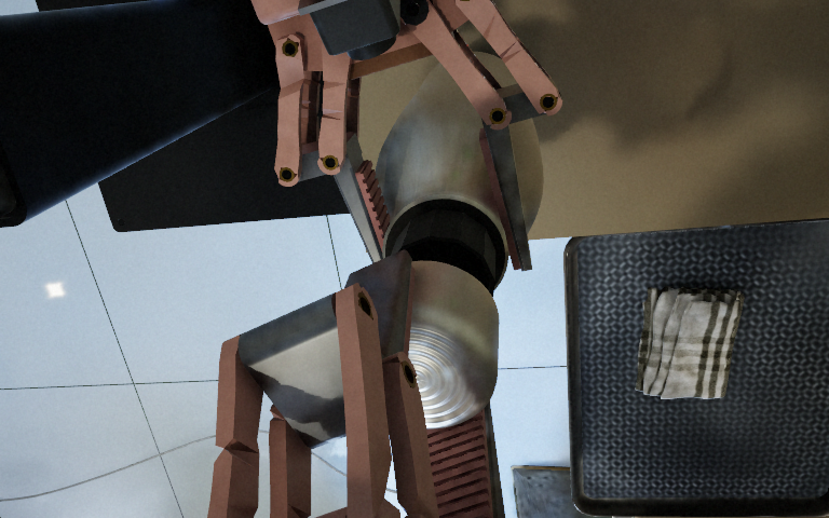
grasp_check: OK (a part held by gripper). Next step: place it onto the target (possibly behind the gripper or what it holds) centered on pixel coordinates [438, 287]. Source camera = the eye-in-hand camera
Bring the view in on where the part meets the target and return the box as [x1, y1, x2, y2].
[330, 200, 550, 420]
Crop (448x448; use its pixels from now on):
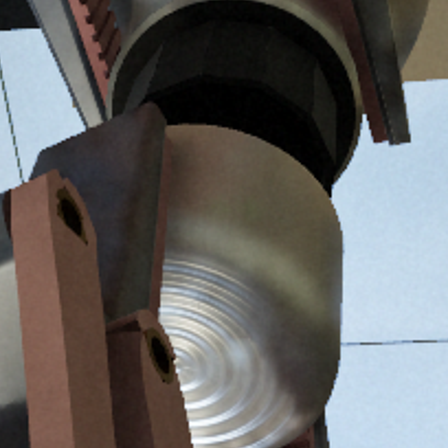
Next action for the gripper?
Swing the part's tail end 3 degrees to the right and 9 degrees toward the viewer, pivoting on its leading end. Move the part 1.8 mm toward the viewer. Then guide it straight on.
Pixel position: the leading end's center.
(207, 237)
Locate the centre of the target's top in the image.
(220, 179)
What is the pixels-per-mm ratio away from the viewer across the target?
5.1
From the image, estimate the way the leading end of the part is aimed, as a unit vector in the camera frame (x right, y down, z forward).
[0.19, -0.53, 0.82]
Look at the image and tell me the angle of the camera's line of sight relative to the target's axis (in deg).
28
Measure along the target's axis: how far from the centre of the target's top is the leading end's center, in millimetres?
17.6 mm
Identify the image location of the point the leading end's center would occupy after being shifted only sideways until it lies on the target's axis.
(210, 228)
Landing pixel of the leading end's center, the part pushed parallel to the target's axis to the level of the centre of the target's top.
(216, 187)
